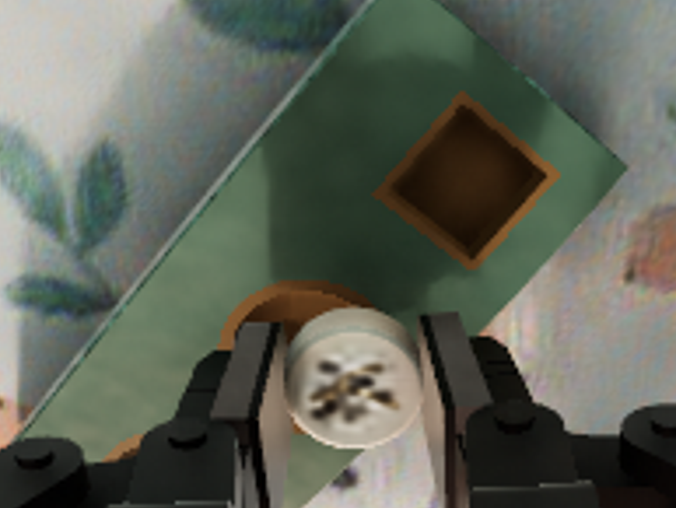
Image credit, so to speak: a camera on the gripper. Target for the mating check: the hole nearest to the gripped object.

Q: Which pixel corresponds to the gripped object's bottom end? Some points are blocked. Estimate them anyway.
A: [353, 367]

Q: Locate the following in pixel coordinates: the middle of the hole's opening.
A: [307, 360]

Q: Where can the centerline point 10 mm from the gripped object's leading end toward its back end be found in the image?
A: [354, 390]

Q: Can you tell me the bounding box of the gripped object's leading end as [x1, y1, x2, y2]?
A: [286, 304, 420, 425]

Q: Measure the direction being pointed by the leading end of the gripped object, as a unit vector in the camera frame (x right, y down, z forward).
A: [-0.03, -0.04, 1.00]

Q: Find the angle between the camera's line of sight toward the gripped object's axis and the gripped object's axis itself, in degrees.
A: 23.4

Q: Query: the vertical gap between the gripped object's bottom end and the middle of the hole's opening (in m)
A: 0.005

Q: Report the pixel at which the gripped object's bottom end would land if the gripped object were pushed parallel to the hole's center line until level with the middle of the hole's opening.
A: [353, 354]

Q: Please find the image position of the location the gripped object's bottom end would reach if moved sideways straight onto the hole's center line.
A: [306, 373]

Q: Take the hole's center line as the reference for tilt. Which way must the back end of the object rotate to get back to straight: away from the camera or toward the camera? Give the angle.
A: Away from the camera, 6.3°

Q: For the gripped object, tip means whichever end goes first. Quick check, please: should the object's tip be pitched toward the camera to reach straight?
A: Yes
